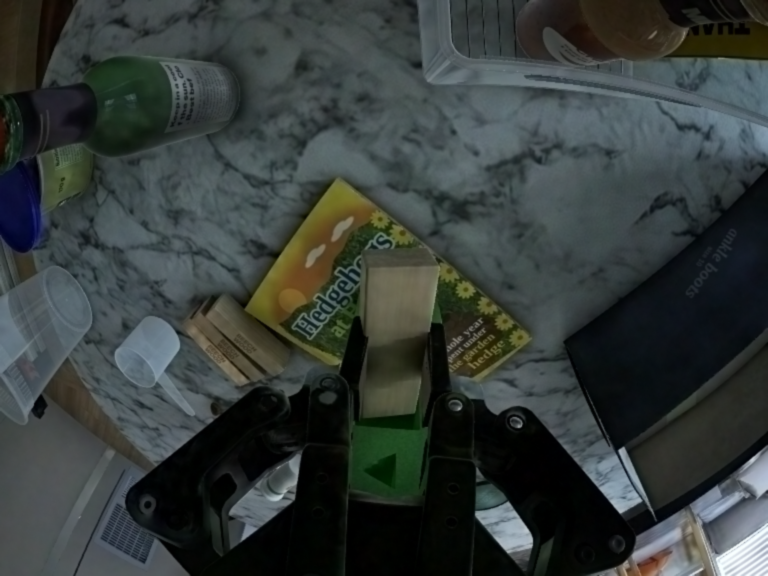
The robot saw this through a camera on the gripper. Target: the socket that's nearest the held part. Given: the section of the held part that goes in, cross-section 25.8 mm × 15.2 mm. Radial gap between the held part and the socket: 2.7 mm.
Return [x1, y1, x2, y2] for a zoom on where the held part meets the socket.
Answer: [240, 270, 510, 540]
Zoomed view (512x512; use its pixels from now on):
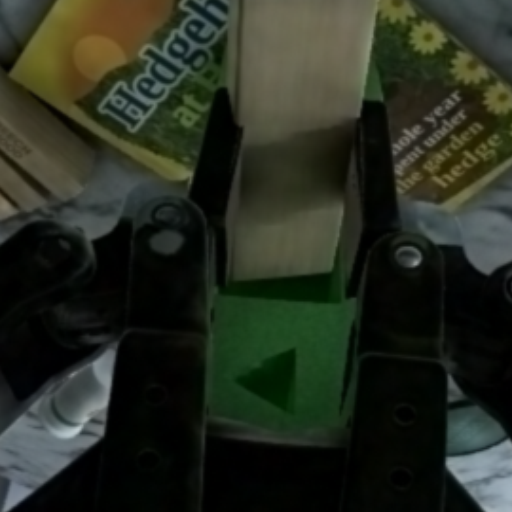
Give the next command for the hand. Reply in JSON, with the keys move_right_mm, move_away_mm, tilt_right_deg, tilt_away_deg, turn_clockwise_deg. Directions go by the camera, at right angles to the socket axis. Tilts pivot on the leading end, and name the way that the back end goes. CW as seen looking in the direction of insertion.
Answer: {"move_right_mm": 0.4, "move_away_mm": -3.1, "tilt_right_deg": 1, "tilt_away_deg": 0, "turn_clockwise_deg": 12}
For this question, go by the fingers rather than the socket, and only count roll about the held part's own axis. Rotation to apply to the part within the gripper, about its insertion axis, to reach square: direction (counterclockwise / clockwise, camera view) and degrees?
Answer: clockwise, 13.3°
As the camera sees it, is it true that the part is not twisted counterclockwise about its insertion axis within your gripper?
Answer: No
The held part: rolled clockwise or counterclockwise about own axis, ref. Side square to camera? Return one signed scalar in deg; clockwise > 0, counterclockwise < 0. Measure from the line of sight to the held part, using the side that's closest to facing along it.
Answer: -12.4
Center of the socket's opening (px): [277, 267]
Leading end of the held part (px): [276, 256]
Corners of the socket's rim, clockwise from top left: [217, 232], [339, 241], [341, 303], [208, 294]
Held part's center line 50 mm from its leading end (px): [287, 92]
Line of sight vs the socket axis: 40.6°
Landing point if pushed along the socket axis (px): [276, 258]
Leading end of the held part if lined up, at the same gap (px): [277, 266]
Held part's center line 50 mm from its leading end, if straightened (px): [291, 92]
